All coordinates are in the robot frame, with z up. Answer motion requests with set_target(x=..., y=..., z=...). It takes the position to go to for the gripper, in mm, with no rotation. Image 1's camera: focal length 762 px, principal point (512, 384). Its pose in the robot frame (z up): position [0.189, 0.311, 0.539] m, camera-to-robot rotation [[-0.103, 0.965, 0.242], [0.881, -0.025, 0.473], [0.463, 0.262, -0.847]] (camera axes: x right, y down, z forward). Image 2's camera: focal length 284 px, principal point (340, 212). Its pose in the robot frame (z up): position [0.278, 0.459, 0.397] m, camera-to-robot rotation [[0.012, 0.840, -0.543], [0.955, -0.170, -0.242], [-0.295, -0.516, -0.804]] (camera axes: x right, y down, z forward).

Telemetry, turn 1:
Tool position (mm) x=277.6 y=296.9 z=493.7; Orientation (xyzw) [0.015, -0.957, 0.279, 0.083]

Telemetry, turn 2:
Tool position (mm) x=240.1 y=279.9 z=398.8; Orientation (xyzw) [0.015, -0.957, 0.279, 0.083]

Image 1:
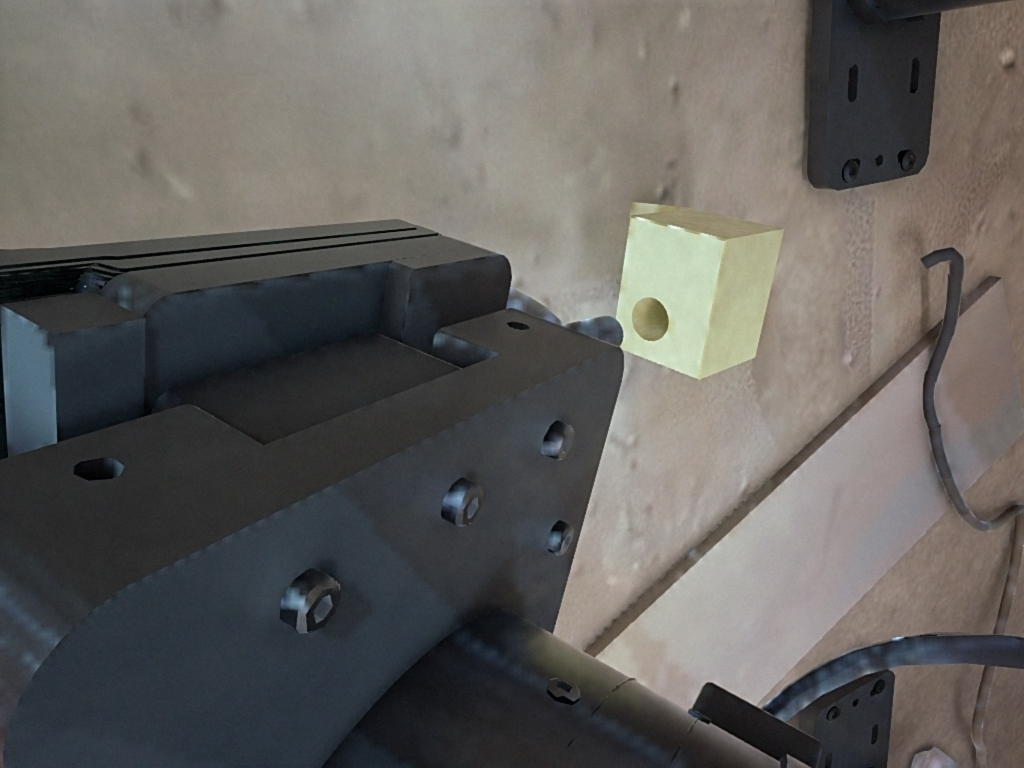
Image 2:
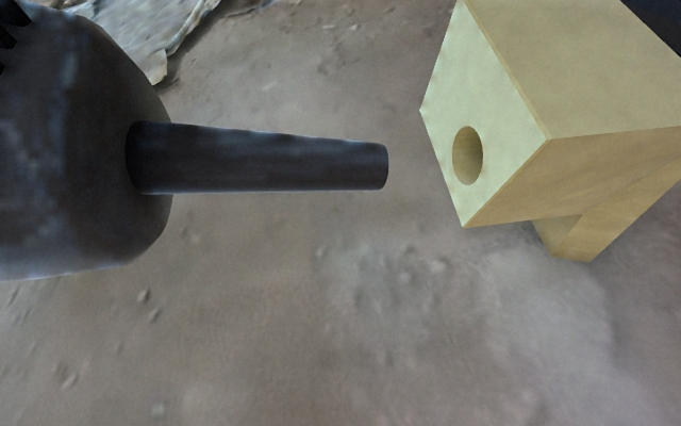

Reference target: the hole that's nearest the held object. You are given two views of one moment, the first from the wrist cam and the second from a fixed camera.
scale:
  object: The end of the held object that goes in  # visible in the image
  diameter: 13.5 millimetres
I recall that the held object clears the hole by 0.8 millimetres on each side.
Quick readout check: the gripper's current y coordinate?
279.9 mm

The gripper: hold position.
set_target(x=240.1, y=279.9, z=398.8)

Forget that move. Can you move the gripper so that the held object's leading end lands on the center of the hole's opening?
set_target(x=236.5, y=301.1, z=392.2)
